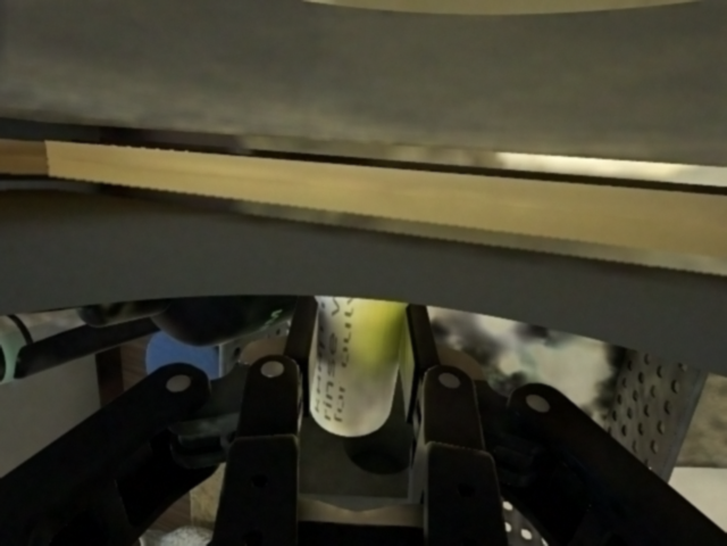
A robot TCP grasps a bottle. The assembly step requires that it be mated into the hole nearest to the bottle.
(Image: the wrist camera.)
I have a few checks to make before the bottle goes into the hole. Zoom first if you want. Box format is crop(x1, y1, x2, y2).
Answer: crop(170, 260, 420, 510)
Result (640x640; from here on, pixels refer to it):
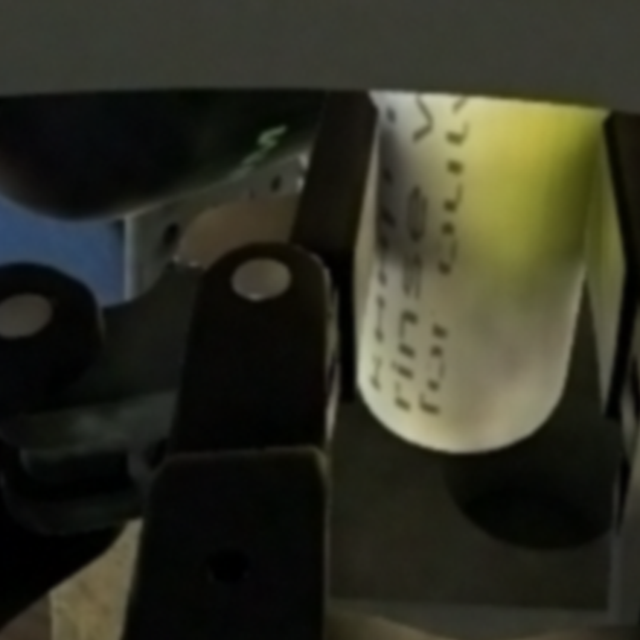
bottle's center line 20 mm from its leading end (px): (467, 280)

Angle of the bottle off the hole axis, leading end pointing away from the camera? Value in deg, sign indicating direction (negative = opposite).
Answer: -4
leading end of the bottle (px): (458, 380)
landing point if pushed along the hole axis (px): (451, 467)
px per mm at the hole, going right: 6.1

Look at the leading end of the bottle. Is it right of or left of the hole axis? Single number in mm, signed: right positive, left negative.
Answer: -14

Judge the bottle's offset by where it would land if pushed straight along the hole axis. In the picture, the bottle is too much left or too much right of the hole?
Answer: Too much left

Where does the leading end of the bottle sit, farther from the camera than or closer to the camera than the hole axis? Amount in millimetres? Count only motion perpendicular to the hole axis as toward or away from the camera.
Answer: 4 mm closer
